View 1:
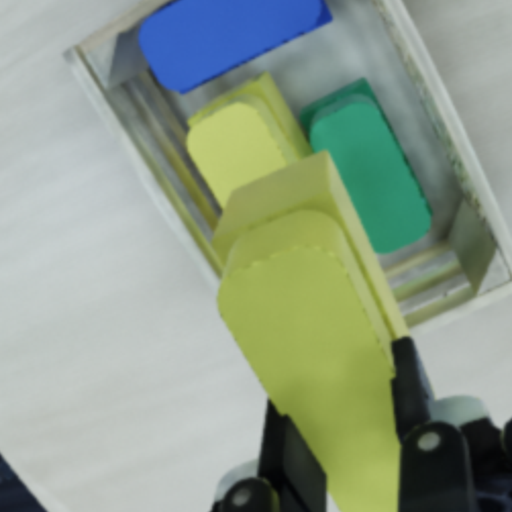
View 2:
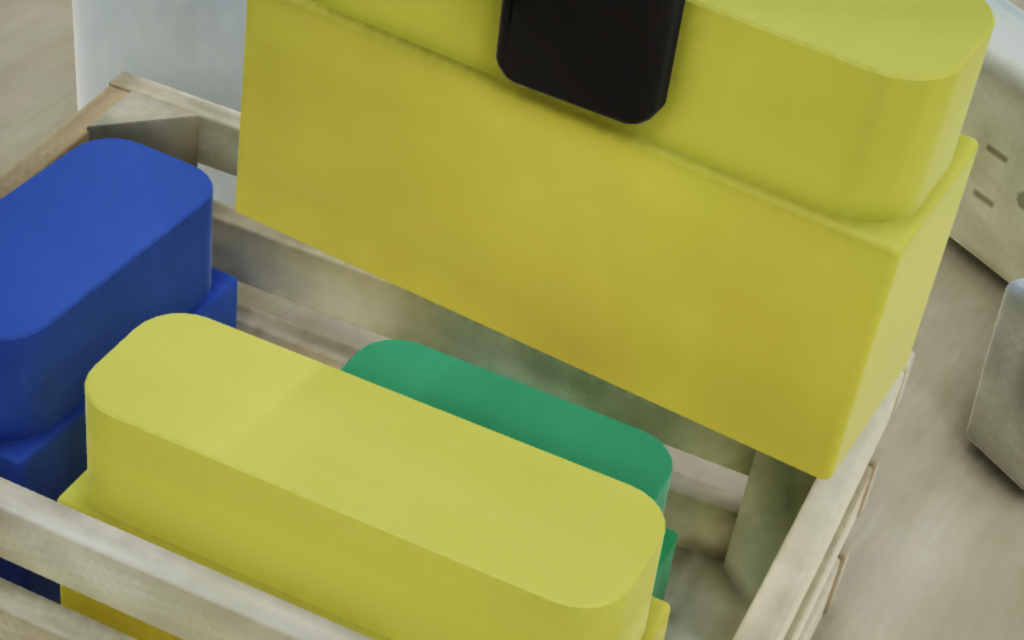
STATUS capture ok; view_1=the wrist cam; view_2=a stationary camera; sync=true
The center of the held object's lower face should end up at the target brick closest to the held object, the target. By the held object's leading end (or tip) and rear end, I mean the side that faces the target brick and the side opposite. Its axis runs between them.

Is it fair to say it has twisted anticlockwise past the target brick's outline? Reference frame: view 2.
No
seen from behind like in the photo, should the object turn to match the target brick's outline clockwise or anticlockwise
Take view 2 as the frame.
anticlockwise
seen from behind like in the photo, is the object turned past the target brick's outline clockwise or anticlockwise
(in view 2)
clockwise
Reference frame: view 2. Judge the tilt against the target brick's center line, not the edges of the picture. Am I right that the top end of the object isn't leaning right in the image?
No
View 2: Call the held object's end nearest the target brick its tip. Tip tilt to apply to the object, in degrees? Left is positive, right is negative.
-1.7°
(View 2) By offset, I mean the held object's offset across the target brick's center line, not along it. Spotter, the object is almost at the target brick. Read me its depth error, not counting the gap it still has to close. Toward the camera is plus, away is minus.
+26.1 mm
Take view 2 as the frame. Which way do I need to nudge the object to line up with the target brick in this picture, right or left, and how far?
Left, 7.8 mm
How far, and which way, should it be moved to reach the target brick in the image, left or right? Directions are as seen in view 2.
7.8 mm left
